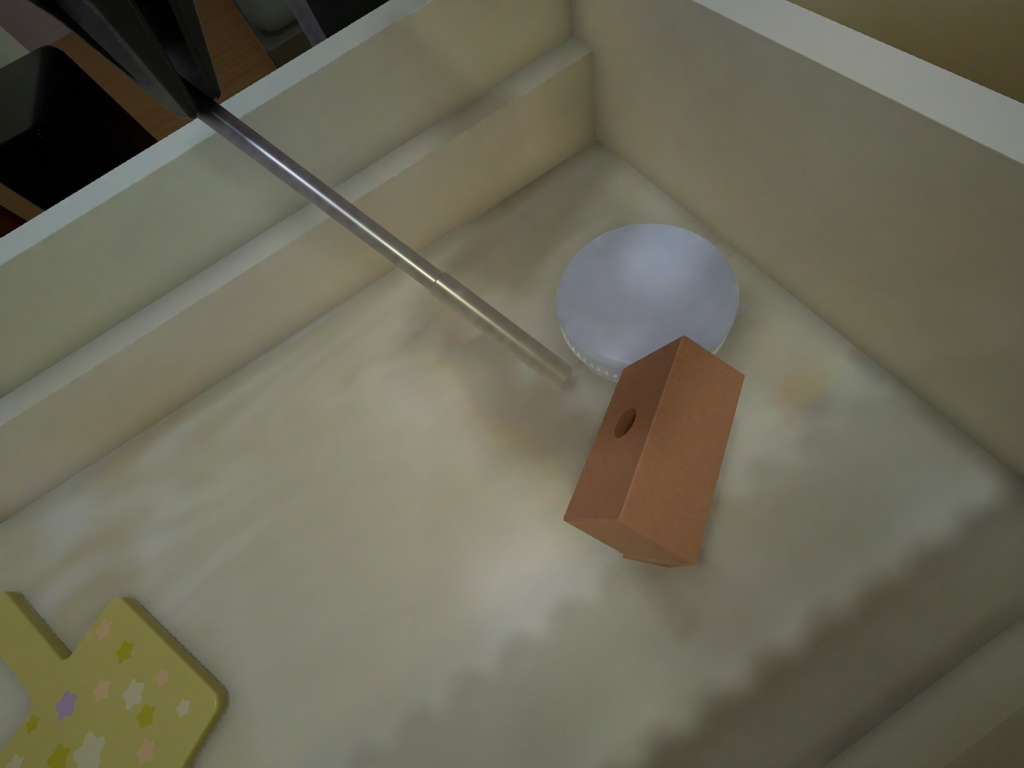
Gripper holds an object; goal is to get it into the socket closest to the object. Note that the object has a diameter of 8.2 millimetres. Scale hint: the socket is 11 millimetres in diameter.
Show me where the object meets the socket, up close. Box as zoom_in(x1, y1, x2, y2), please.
zoom_in(500, 280, 700, 480)
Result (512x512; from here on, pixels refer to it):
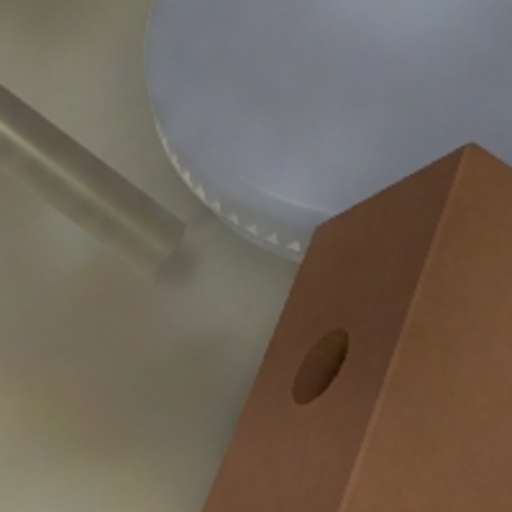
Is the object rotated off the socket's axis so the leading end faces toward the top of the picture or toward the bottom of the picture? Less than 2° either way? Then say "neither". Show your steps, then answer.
Leading end at (165, 249)
20 mm back along its center line: (37, 154)
If it were straight, that would be at (30, 166)
The difference has a component of 14.2 px toward the top of the picture
At about 8.17 px/mm, that's 14.2 / 8.17 = 1.7 mm
Its rear end leans asin(1.7 / 20) = 5° that way, so its leading end points toward the bottom of the picture
So: Down
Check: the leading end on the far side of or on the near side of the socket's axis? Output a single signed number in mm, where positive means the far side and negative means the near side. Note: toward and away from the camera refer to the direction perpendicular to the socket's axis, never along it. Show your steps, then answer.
Leading end at (165, 249), socket at (319, 366)
Gap along the axis ≈ 24.4 mm
Pushed straight in, it lands at (322, 347)
Its miss has a component of 7.9 px to the far side
Scale that way ≈ 3.21 px/mm
Offset = 7.9 / 3.21 = 2.5 mm
So: +2.5
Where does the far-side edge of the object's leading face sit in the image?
(159, 246)
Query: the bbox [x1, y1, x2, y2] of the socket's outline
[292, 328, 348, 405]
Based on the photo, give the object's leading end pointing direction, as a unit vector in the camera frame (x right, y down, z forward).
[0.80, 0.59, 0.10]
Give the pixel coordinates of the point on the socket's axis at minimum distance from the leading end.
(159, 268)
